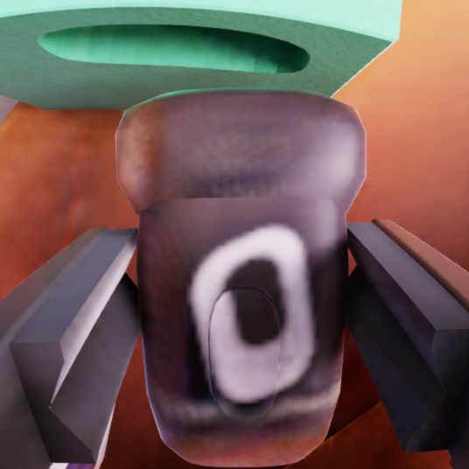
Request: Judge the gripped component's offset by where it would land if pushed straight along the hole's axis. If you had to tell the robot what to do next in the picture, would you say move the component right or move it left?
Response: I'd say move it left.
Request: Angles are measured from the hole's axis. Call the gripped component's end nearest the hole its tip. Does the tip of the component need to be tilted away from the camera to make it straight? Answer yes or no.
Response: no
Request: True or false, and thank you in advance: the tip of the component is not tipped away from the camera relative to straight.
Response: False
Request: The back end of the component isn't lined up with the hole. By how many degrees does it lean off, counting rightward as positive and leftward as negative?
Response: +8°
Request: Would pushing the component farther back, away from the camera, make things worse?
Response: Yes
